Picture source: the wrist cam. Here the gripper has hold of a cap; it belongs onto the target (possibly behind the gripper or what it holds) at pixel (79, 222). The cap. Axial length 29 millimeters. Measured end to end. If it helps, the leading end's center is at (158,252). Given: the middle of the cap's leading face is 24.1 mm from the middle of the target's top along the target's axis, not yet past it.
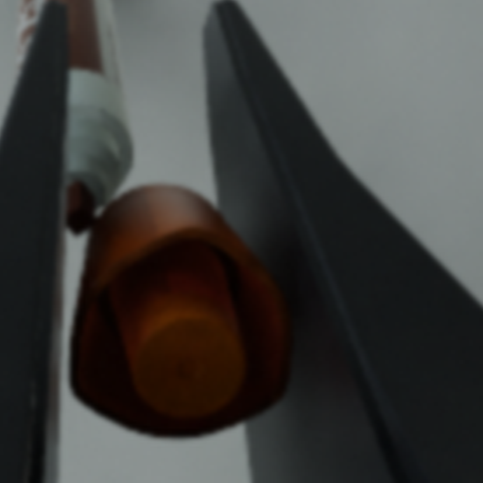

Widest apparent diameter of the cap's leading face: 147 px
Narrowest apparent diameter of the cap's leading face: 136 px
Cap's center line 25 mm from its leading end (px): (184,350)
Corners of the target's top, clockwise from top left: (58,221), (80,205), (99,223), (77,239)
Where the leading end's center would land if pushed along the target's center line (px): (138,148)
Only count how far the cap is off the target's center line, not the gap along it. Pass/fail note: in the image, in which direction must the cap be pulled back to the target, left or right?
Left
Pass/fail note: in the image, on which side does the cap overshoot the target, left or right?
Right
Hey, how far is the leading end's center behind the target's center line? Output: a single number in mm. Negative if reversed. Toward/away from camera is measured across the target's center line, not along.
-9.6
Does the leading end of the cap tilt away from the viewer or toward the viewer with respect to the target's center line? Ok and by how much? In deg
Away, 14°
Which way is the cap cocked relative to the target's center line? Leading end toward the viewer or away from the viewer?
Away
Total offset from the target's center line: 12.9 mm
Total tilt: 14°
